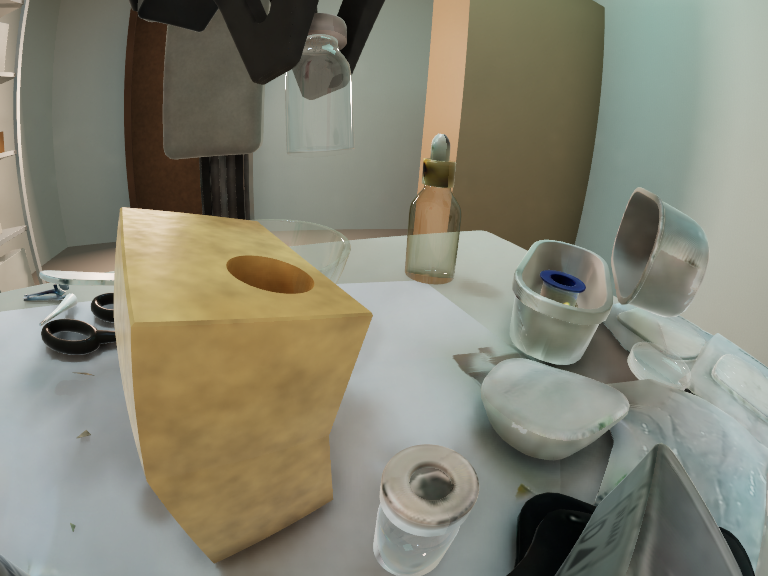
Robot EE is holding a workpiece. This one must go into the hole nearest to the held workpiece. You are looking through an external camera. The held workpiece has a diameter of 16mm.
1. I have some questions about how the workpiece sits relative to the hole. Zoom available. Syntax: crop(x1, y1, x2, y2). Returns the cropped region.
crop(110, 0, 530, 420)
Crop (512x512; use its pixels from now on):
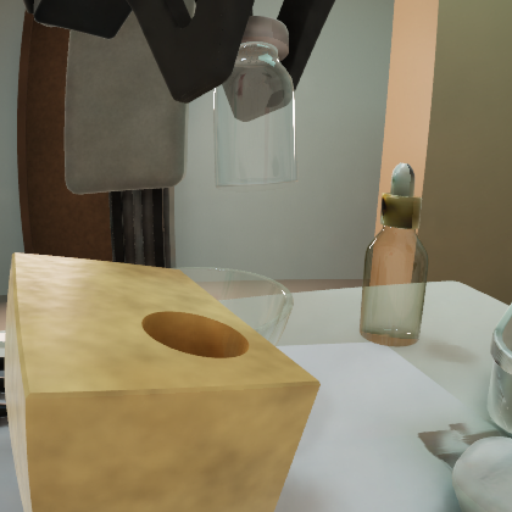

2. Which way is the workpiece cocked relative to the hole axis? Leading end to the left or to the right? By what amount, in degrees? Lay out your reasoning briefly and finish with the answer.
Leading end at (257, 184)
30 mm back along its center line: (253, 49)
If it were straight, that would be at (308, 46)
The difference has a component of 51.4 px to the left
At about 4.96 px/mm, that's 51.4 / 4.96 = 10.4 mm
Its tail end leans asin(10.4 / 30) = 20° that way, so its leading end points to the right
Answer: 20° right

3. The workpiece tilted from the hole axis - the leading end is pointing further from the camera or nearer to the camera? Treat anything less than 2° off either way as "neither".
nearer

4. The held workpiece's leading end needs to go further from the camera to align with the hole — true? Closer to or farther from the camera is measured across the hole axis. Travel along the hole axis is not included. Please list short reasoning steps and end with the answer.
Leading end at (257, 184), hole at (196, 332)
Gap along the axis ≈ 30.0 mm
Pushed straight in, it lands at (214, 326)
Its miss has a component of 10.0 px further from the camera
Scale that way ≈ 1.7 px/mm
Offset = 10.0 / 1.7 = 5.9 mm
Answer: no

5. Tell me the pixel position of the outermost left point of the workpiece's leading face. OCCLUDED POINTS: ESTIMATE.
(215, 187)

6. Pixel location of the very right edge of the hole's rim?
(249, 345)

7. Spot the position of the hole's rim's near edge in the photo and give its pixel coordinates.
(189, 354)

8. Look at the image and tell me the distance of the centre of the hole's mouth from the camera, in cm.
8.3 cm

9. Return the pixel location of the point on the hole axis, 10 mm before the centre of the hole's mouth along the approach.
(208, 283)

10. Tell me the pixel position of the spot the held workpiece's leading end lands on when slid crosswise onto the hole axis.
(239, 179)

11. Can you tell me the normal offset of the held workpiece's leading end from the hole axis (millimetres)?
6.8
